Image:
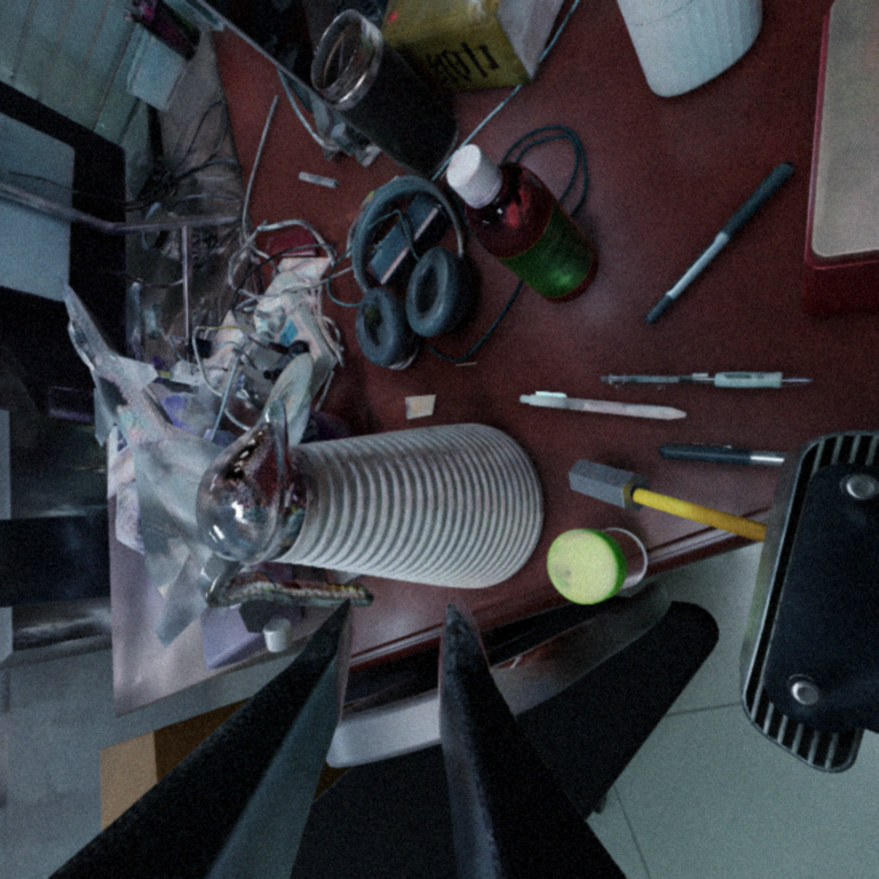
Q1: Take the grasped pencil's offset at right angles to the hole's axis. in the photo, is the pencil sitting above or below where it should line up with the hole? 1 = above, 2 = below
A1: 2

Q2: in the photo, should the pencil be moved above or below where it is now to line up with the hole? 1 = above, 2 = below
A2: 1
